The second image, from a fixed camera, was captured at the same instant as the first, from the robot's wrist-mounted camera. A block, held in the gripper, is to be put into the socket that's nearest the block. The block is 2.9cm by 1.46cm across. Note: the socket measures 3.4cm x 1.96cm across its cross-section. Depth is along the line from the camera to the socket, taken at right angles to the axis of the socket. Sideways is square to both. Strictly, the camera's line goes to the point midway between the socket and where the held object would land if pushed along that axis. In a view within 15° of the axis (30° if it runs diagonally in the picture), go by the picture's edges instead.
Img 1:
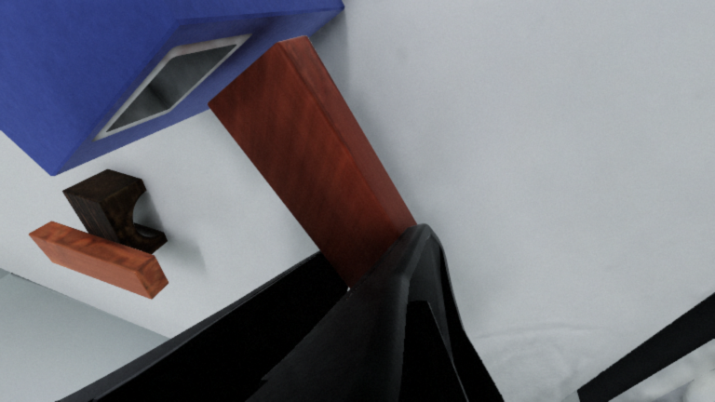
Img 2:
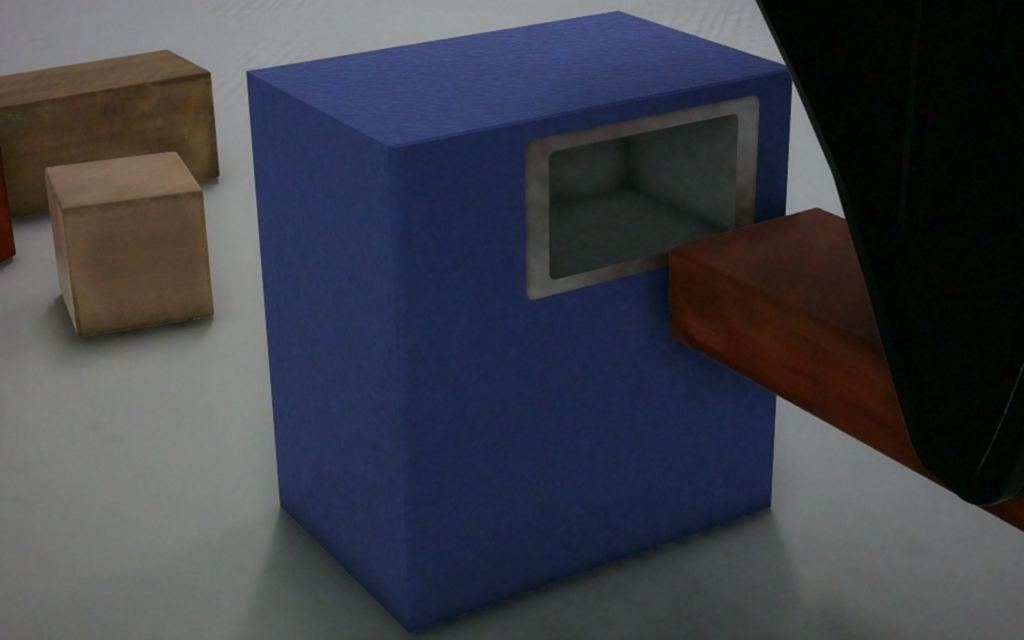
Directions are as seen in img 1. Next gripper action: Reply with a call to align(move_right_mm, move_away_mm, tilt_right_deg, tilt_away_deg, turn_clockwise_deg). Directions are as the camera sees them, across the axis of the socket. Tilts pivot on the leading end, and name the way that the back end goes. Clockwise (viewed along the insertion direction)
align(-19.4, 0.0, 0, 0, 1)

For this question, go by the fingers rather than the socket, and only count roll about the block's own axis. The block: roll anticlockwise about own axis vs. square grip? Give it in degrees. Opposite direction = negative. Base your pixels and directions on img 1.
1
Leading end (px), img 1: (254, 69)
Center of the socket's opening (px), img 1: (170, 89)
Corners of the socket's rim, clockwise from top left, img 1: (172, 56), (238, 43), (169, 108), (104, 133)
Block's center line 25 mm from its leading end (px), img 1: (310, 151)
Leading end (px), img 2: (742, 269)
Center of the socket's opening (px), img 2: (645, 195)
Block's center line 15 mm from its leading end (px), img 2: (808, 301)
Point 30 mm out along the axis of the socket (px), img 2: (776, 256)
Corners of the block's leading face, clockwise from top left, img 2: (666, 246), (817, 204), (813, 291), (666, 336)
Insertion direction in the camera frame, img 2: [-0.53, -0.33, 0.78]
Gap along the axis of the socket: 5.7 mm
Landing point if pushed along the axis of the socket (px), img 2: (719, 258)
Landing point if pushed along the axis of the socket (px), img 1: (240, 48)
